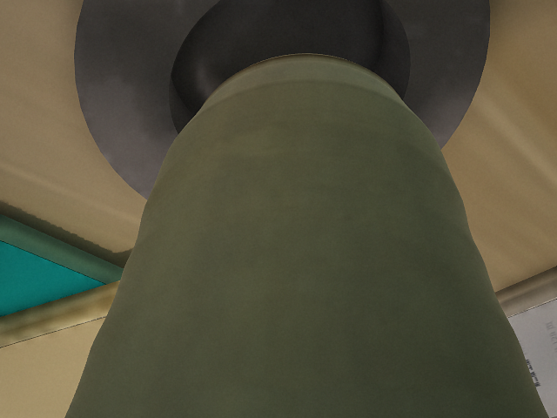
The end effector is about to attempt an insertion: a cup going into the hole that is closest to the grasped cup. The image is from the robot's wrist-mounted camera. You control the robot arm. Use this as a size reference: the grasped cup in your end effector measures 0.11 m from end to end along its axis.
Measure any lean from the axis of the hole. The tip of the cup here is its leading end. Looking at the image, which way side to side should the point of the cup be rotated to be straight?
Left

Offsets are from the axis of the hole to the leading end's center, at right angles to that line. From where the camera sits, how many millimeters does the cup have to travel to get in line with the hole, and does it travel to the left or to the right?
2.6 mm, to the right

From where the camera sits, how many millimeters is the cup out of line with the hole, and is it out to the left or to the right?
2.6 mm, to the left

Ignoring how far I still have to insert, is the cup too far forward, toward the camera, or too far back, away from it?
It's too far back.

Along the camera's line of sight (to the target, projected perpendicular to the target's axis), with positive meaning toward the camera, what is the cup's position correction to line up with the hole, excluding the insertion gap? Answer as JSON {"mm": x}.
{"mm": 6.9}

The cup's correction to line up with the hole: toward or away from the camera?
Toward
